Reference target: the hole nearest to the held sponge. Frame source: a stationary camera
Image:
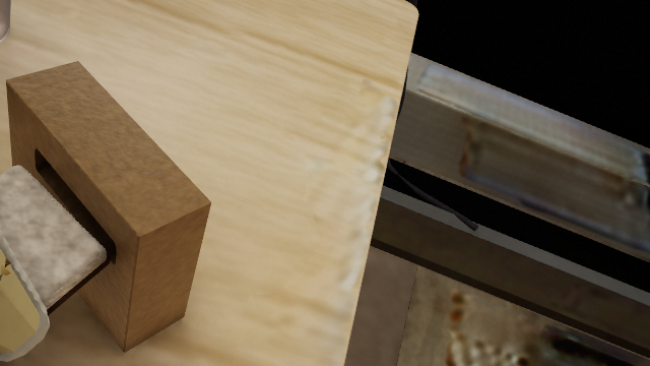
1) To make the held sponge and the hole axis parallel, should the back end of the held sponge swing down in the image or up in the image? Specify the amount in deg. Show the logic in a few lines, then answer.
Leading end at (66, 208)
20 mm back along its center line: (31, 236)
If it were straight, that would be at (25, 225)
The difference has a component of 12.3 px down in the image
At about 2.14 px/mm, that's 12.3 / 2.14 = 5.7 mm
Its back end leans asin(5.7 / 20) = 17° that way, so its leading end points up in the image
Answer: Up, 17°

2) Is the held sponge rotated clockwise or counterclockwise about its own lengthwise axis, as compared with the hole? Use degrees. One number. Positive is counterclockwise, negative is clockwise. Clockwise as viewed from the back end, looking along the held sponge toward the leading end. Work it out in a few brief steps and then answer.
Across its leading end, its midline runs from (25, 168) to (110, 252)
Matched to the hole, that would run from (24, 167) to (110, 253)
So it's rolled about 1° counterclockwise
Answer: 1

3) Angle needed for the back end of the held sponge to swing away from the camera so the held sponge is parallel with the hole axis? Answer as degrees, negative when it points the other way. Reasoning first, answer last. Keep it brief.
If it were straight, the held sponge would be seen about 71° from end-on
It's seen about 86° from end-on
Its back end leans 86 - 71 = 15° away from the camera, so its leading end points toward the camera
Answer: -15

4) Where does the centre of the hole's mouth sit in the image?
(73, 204)

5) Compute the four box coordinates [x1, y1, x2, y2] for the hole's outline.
[34, 145, 117, 266]

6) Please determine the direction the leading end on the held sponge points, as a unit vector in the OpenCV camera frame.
[0.68, -0.64, 0.37]

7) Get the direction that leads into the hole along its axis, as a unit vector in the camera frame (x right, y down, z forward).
[0.68, -0.36, 0.64]

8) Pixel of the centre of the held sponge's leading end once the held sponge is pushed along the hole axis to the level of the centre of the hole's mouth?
(74, 205)

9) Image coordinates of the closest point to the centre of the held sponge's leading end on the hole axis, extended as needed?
(65, 208)
